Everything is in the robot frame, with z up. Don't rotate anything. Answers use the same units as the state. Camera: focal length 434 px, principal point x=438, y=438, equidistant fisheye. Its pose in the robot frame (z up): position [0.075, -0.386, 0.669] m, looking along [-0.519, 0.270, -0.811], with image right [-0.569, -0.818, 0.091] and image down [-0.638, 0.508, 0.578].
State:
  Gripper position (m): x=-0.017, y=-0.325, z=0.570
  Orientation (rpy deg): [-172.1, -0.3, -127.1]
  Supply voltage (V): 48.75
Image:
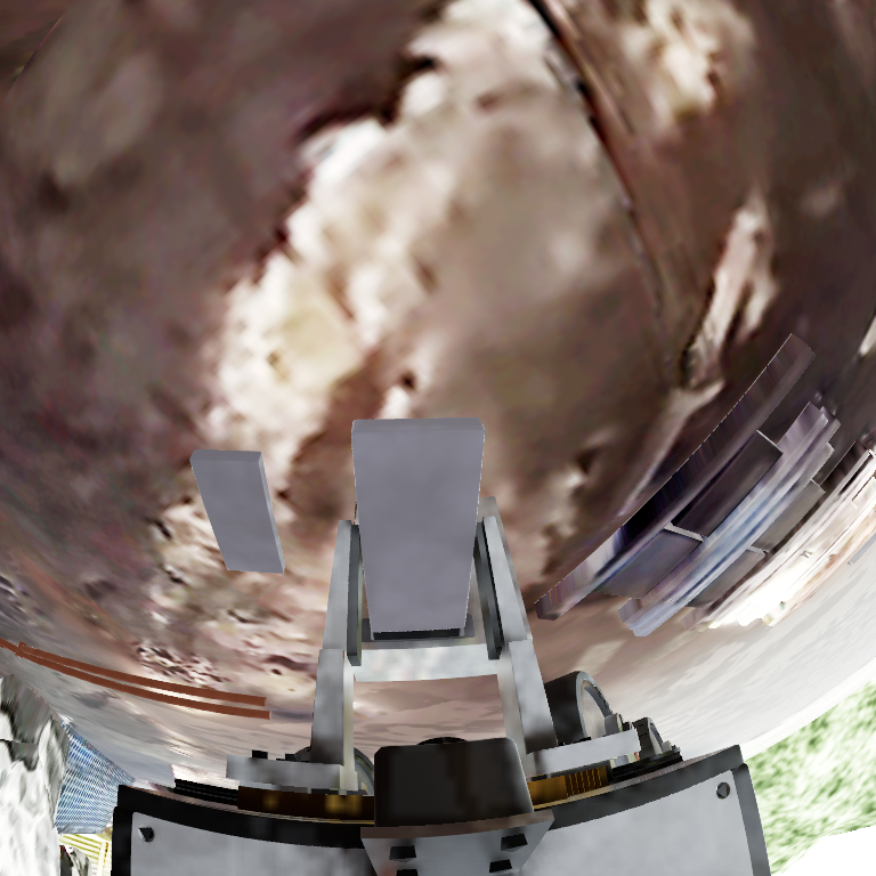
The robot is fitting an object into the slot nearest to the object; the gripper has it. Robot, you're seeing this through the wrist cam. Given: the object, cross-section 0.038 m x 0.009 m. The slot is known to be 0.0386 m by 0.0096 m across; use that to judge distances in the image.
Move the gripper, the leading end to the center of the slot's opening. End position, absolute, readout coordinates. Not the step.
x=-0.020, y=-0.323, z=0.571
